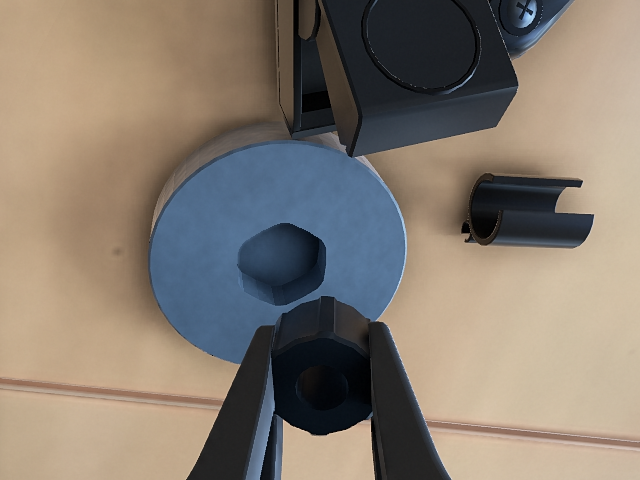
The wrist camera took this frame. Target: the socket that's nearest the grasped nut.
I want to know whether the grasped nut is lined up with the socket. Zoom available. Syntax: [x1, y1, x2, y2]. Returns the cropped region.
[150, 150, 480, 480]
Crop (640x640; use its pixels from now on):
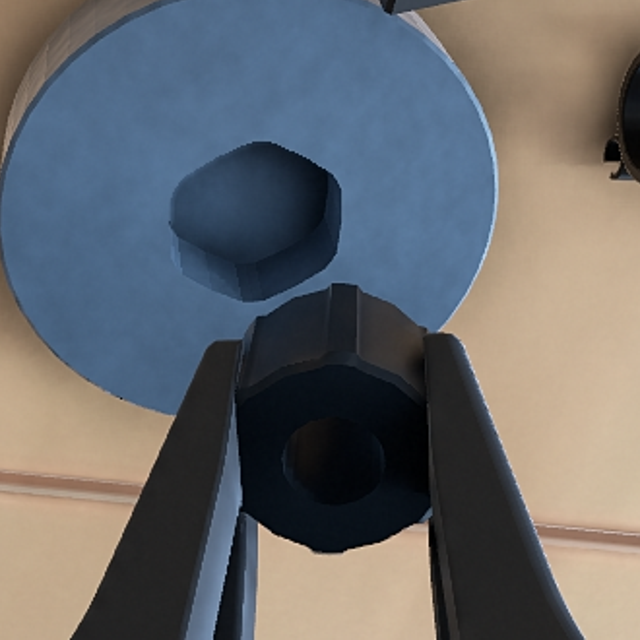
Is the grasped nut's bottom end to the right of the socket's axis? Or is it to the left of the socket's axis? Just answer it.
right
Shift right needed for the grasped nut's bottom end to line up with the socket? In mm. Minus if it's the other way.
-5
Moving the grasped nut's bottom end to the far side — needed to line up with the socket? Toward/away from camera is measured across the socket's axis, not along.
no
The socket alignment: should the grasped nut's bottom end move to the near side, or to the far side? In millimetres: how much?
near side, 1 mm
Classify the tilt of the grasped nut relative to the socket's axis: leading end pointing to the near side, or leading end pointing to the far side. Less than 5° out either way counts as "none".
far side
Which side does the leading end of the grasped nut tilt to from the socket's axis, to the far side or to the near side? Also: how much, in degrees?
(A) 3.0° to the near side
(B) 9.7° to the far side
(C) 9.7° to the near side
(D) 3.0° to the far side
B
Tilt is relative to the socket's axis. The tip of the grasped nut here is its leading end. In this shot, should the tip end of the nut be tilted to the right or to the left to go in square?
It should be tilted to the left.
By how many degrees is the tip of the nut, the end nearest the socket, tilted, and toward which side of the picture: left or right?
10.2° to the right
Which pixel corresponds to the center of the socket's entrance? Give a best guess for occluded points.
(256, 224)
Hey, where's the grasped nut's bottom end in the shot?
(338, 373)
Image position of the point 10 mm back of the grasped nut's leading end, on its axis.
(335, 426)
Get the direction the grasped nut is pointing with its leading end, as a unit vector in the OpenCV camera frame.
[0.03, -0.35, 0.94]
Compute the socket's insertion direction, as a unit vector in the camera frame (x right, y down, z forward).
[-0.18, -0.46, 0.87]
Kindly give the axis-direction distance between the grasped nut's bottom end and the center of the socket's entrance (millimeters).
31 mm
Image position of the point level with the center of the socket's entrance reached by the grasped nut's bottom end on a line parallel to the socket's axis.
(293, 224)
